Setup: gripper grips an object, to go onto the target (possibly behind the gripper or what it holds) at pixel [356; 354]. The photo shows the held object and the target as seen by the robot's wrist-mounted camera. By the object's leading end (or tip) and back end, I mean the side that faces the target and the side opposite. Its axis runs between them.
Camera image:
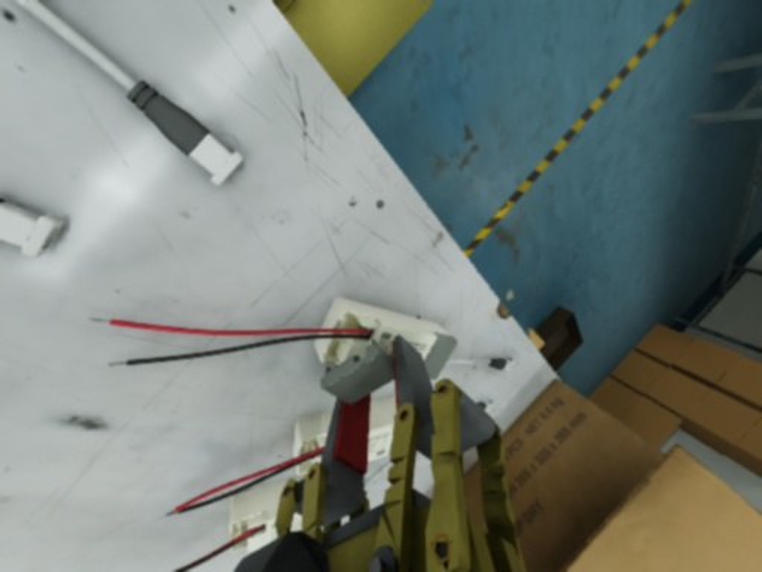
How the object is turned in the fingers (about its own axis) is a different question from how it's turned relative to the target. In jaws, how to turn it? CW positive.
-8°

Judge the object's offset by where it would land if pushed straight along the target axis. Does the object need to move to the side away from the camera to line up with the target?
Yes

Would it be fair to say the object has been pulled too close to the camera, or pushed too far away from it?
pulled

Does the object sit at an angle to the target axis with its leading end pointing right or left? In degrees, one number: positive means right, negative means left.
17

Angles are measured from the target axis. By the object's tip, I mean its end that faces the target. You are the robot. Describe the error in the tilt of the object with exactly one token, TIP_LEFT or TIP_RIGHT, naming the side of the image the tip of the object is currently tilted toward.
TIP_RIGHT
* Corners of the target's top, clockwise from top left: (353, 340), (370, 343), (358, 368), (341, 366)
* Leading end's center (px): (359, 360)
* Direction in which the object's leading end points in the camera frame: [-0.18, -0.57, 0.80]
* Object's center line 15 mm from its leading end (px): (362, 380)
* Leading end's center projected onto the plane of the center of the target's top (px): (355, 352)
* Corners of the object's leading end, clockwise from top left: (326, 366), (372, 336), (392, 354), (348, 380)
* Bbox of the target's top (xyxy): [341, 340, 370, 368]

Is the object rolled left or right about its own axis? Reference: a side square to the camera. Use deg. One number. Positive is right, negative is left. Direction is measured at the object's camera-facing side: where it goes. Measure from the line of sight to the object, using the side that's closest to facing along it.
-31

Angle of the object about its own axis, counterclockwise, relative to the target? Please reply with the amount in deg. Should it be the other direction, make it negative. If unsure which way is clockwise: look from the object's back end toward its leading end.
-25

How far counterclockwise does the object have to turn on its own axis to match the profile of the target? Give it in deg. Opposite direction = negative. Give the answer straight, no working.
25
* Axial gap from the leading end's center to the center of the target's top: 8.2 mm
